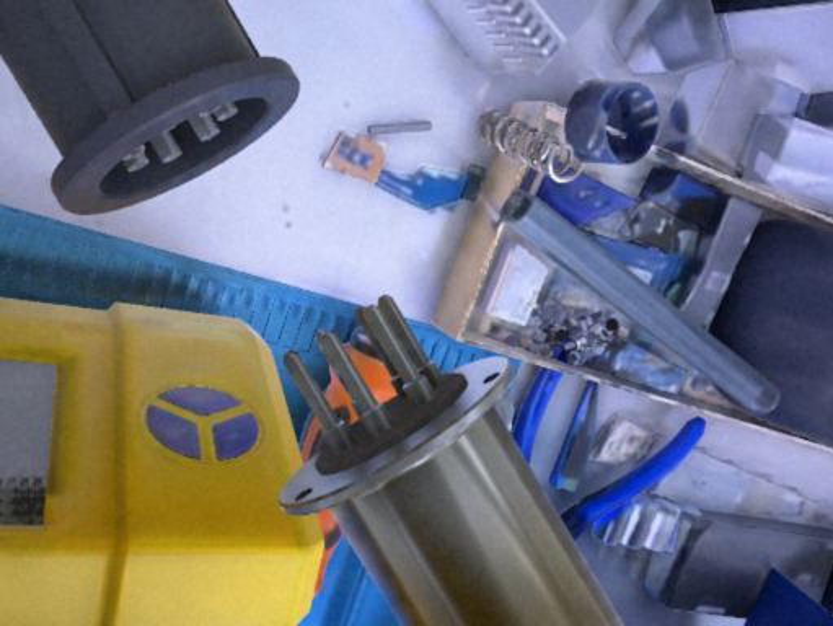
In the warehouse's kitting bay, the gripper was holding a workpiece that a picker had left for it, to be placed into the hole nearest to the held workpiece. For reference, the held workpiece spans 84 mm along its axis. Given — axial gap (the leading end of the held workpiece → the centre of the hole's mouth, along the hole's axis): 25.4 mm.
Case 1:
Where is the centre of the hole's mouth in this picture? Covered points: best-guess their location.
(187, 149)
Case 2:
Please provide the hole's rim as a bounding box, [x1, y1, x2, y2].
[100, 99, 269, 197]
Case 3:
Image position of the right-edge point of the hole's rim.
(269, 105)
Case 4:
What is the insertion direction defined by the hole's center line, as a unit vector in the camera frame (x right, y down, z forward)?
[-0.50, -0.86, -0.07]
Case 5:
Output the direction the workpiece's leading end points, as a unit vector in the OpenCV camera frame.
[-0.51, -0.86, -0.08]
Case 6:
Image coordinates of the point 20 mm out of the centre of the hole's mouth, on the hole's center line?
(277, 300)
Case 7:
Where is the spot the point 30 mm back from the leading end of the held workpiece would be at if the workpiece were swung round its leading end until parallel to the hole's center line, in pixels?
(473, 562)
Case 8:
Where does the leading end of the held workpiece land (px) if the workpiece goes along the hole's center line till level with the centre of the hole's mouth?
(208, 114)
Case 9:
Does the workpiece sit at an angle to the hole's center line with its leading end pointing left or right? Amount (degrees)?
Left, 1 degree
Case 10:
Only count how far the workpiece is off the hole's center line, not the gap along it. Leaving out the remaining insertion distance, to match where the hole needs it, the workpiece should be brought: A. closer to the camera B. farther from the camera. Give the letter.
B
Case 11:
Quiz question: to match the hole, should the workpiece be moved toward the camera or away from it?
Away from it
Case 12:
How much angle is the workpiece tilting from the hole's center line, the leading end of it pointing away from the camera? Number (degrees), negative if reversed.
-1
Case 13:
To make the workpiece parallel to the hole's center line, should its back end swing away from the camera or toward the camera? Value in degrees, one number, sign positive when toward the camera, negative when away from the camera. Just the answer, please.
1
